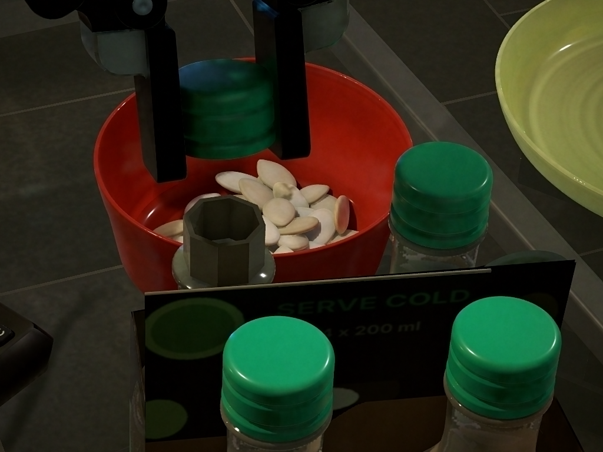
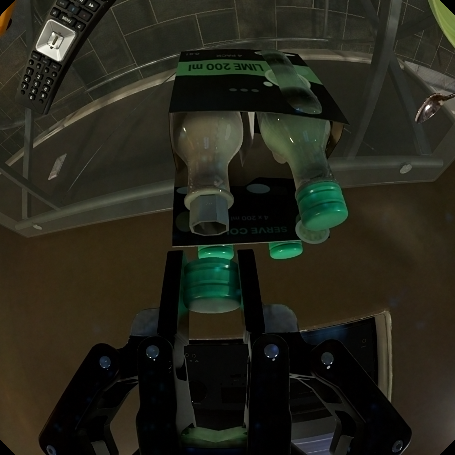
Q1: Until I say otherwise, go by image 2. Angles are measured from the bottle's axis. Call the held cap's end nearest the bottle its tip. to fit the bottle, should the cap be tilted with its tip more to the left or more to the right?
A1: left
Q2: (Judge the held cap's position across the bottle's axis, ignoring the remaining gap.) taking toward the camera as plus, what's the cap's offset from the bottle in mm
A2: +3.8 mm
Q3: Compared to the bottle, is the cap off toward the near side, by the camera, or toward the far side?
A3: Toward the near side, 3.8 mm.
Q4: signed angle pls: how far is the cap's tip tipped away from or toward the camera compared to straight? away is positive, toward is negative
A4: +15°
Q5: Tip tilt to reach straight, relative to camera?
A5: 15° toward the camera.
